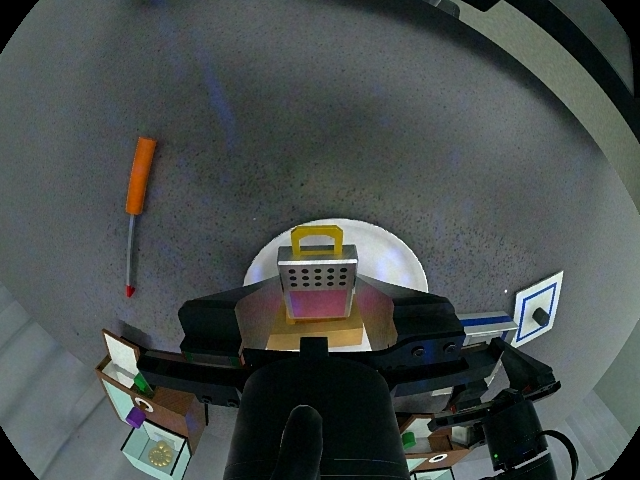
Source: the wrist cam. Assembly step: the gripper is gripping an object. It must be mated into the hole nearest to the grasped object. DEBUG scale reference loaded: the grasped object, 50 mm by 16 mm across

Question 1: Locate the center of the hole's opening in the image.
(316, 313)
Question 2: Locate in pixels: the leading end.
(318, 310)
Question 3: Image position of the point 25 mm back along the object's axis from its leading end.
(318, 293)
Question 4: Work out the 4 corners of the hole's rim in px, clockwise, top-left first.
(286, 306), (345, 301), (347, 319), (286, 324)
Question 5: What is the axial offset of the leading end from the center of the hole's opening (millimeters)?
4.9
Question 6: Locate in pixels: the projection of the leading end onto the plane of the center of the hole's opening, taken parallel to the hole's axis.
(319, 312)
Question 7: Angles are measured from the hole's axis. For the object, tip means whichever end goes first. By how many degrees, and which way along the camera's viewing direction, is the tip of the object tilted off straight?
6° toward the camera
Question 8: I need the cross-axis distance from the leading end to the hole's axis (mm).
2.9
